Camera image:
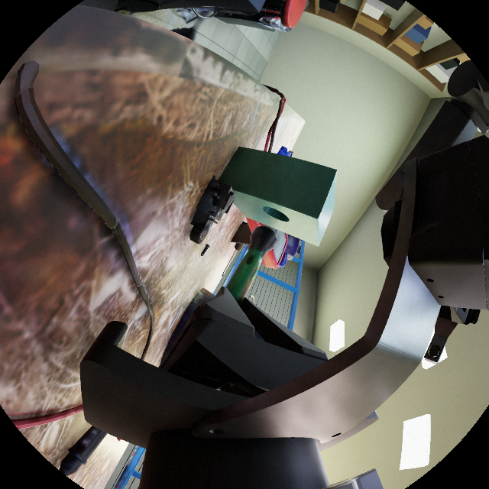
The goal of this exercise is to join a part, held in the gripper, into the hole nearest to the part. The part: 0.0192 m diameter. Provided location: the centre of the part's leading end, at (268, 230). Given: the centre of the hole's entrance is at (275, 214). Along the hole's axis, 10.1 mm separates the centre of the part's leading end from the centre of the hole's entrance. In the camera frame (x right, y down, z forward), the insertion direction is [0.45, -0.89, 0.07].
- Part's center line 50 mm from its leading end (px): (235, 290)
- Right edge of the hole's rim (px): (289, 221)
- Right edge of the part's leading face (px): (277, 235)
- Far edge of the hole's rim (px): (273, 217)
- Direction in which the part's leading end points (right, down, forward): [0.47, -0.87, 0.17]
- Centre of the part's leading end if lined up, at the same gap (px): (269, 227)
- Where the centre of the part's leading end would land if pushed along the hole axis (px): (273, 218)
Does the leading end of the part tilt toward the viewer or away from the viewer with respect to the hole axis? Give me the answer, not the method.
Away
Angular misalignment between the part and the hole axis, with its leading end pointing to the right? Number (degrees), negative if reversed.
1
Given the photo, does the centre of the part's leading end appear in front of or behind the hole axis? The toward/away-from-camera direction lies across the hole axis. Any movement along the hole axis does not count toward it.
Behind
